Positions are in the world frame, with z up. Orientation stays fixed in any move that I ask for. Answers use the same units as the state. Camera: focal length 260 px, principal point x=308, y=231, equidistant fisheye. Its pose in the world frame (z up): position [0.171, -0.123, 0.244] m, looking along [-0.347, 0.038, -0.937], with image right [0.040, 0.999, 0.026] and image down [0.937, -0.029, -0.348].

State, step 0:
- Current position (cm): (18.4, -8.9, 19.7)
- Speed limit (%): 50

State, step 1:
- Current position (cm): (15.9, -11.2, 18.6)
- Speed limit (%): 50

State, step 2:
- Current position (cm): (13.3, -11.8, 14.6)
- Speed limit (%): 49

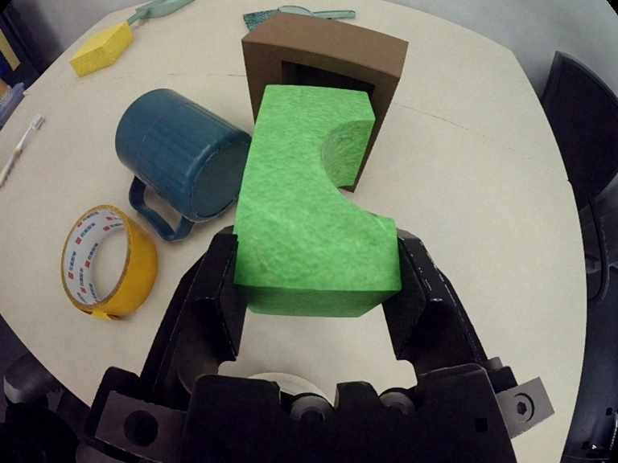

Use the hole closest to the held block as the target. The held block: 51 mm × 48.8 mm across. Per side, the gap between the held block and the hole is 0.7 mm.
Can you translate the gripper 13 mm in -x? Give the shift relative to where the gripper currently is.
(-1.3, 0.0, 0.0)
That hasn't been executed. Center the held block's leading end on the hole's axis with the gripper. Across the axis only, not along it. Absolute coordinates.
(13.3, -11.8, 14.7)
